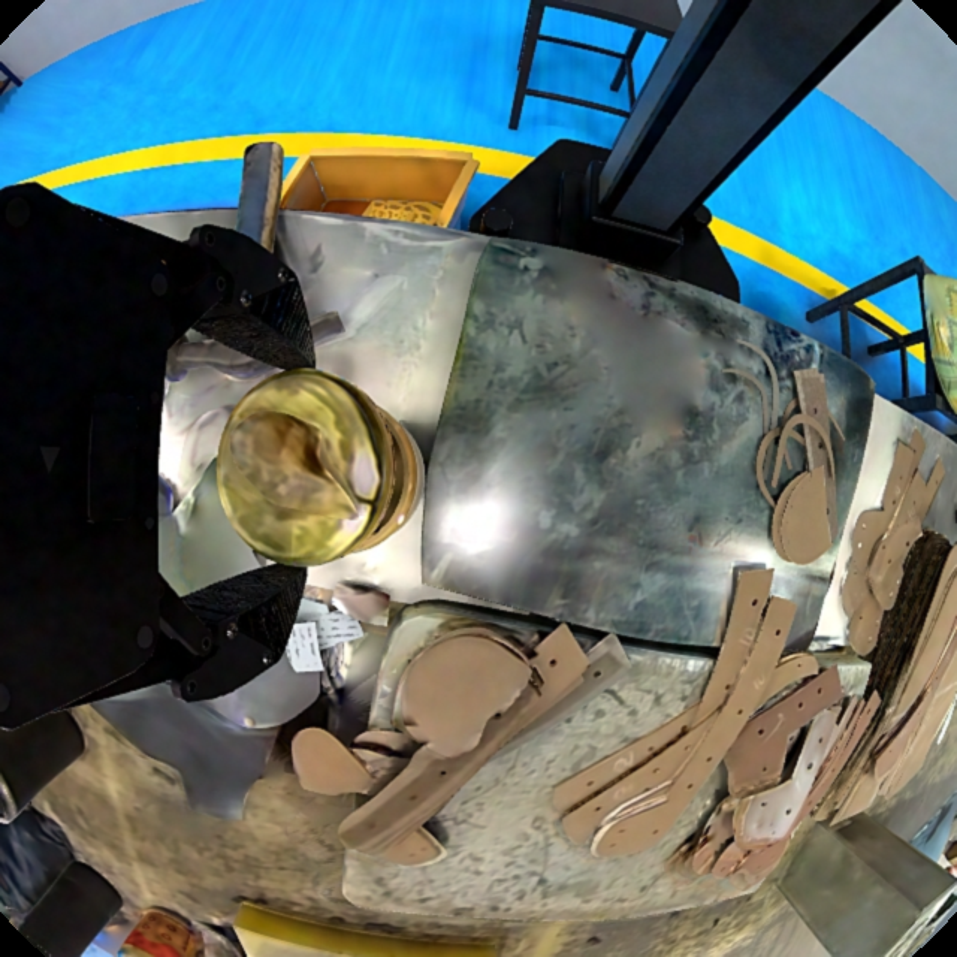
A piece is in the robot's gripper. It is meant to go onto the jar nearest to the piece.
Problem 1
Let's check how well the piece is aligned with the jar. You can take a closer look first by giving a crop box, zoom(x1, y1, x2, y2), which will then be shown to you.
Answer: zoom(90, 280, 440, 630)
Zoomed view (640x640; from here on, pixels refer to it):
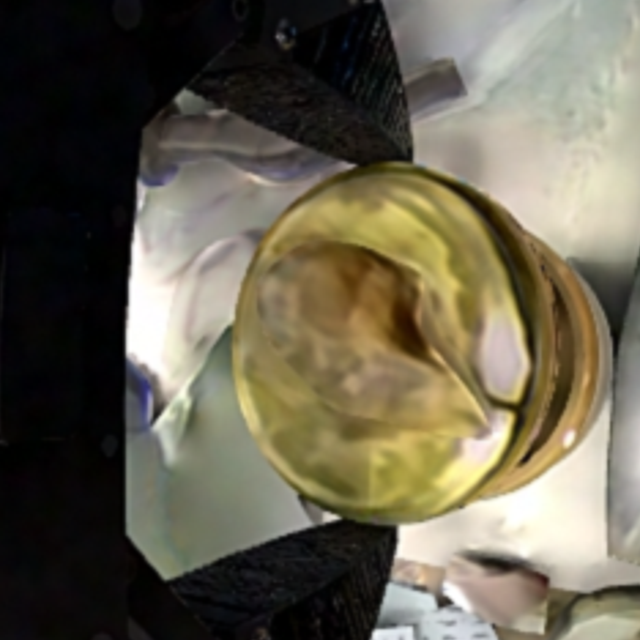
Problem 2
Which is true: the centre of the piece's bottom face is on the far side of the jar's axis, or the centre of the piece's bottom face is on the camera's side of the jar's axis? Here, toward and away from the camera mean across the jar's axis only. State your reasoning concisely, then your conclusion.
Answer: Leading end at x=391, y=344, jar at x=440, y=356
Gap along the axis ≈ 30.5 mm
Pushed straight on, it lands at x=426, y=346
Its miss has a component of 14.6 px away from the camera
Scale that way ≈ 3.47 px/mm
Offset = 14.6 / 3.47 = 4.2 mm
Final answer: Far side
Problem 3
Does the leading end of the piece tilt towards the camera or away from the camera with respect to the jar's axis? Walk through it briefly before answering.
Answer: If it were straight, the piece would be seen about 19° from end-on
It's seen about 28° from end-on
Its back end leans 28 - 19 = 9° away from the camera, so its leading end points towards the camera
Final answer: Towards
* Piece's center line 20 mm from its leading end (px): x=349, y=341
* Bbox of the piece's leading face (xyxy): [252, 169, 560, 521]
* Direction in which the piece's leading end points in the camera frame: [0.09, 0.00, 1.00]
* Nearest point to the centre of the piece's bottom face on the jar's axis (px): x=407, y=356
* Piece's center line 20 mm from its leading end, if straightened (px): x=361, y=342
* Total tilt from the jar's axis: 9°
